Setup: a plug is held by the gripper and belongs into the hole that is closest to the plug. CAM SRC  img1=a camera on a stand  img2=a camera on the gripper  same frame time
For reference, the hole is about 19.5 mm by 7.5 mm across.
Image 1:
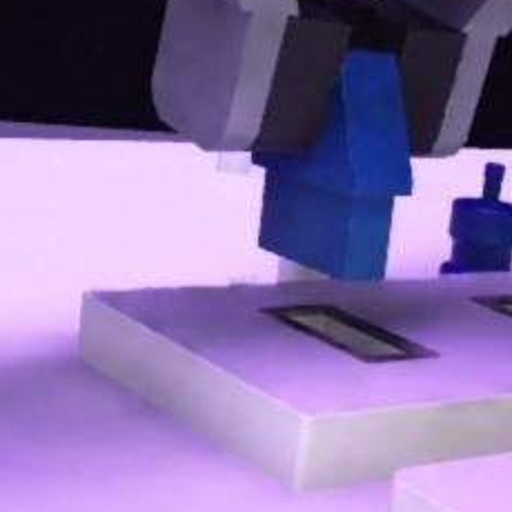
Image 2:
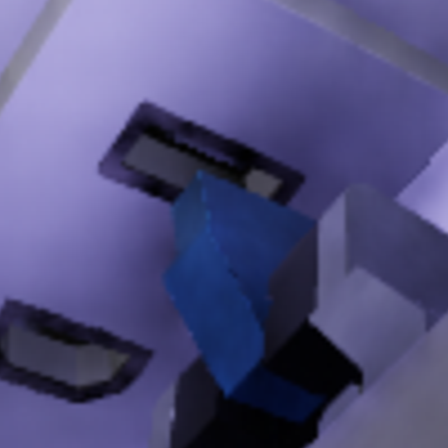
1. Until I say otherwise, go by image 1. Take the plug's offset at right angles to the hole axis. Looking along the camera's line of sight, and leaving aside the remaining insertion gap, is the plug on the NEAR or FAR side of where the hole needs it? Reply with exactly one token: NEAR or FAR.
FAR
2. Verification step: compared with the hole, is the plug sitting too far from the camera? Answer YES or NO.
YES
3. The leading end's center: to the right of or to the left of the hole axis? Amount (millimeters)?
4 mm left
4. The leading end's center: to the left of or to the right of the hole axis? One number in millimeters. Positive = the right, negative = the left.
-4
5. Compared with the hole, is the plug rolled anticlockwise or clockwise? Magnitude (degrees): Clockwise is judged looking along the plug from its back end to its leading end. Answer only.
0 deg
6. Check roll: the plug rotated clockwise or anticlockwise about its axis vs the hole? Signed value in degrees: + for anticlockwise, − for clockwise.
0
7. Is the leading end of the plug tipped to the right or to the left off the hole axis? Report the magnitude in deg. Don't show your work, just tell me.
1 deg right
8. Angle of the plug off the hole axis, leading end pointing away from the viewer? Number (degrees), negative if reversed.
-1
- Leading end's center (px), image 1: (319, 262)
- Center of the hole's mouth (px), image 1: (346, 331)
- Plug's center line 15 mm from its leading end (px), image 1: (332, 144)
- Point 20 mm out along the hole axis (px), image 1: (366, 174)
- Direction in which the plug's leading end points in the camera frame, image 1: [-0.11, 0.97, 0.22]
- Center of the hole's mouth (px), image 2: (203, 173)
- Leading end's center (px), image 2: (251, 216)
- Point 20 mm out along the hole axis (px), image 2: (220, 286)
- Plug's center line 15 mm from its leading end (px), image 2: (270, 305)
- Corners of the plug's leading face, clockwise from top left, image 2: (199, 169), (329, 225), (299, 260), (170, 207)
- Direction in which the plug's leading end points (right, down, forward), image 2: [-0.12, -0.73, 0.67]
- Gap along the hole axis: 8 mm
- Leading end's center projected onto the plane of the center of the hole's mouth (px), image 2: (243, 175)
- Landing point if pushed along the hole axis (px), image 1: (311, 322)
